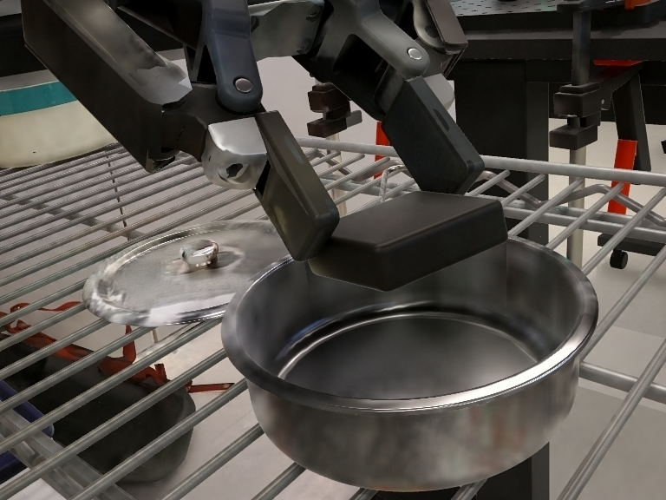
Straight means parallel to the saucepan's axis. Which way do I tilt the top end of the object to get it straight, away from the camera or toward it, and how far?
Toward the camera, 6 degrees
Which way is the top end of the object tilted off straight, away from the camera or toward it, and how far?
Away from the camera, 6 degrees
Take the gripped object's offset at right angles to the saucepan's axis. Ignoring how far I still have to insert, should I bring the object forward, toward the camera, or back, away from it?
I should bring it forward.
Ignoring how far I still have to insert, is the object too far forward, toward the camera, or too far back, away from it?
It's too far back.
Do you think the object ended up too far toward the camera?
No
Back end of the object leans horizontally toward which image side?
Left
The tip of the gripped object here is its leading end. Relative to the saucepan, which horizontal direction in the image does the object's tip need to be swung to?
Left
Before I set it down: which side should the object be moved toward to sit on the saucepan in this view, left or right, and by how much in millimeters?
Left, 3 millimeters
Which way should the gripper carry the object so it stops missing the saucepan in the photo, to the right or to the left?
It should carry it to the left.
